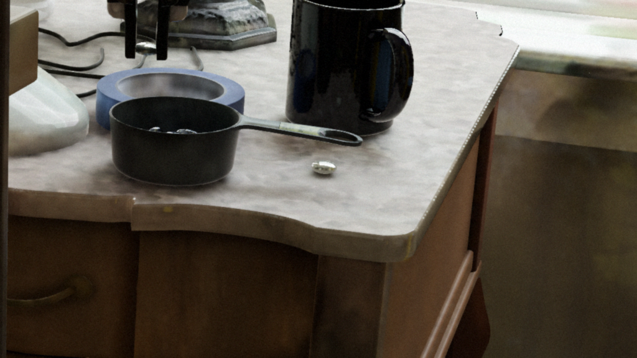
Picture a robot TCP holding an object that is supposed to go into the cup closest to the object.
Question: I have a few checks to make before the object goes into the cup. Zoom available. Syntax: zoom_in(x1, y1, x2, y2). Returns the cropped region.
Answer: zoom_in(30, 0, 320, 290)
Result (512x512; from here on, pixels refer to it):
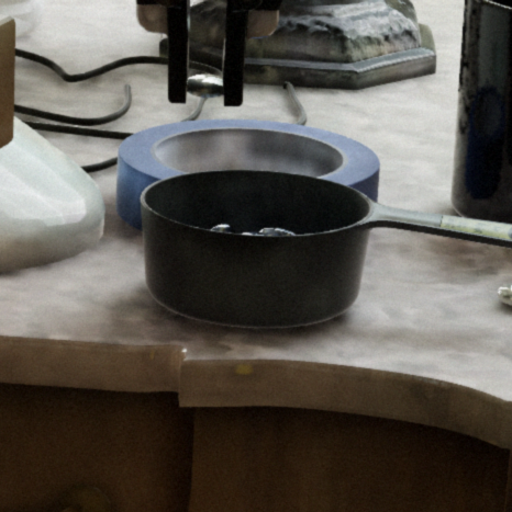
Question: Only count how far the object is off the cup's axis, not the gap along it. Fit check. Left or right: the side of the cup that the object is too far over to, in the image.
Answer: Left
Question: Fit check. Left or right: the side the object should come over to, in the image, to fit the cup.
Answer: Right
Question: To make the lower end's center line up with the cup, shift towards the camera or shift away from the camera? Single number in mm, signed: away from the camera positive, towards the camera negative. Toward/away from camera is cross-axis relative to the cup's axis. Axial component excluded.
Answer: -9.1
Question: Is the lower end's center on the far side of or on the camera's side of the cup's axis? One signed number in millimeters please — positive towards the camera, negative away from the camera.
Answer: -9.1
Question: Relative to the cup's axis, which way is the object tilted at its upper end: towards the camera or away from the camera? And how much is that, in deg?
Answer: 0 degrees
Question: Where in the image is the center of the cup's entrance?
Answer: (257, 202)
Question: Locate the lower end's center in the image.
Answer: (206, 96)
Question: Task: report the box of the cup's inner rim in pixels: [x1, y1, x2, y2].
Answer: [145, 171, 369, 235]
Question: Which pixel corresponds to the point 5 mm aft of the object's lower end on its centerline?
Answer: (207, 83)
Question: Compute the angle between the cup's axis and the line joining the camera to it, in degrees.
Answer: 73 degrees
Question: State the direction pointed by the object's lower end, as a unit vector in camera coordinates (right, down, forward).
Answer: [-0.07, 0.95, 0.32]
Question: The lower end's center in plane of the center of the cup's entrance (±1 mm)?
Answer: No
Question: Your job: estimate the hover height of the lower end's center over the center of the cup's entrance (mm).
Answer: 37.5 mm
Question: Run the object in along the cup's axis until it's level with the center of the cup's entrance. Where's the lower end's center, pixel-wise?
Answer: (201, 192)
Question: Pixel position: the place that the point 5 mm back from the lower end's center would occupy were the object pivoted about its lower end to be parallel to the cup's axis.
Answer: (207, 83)
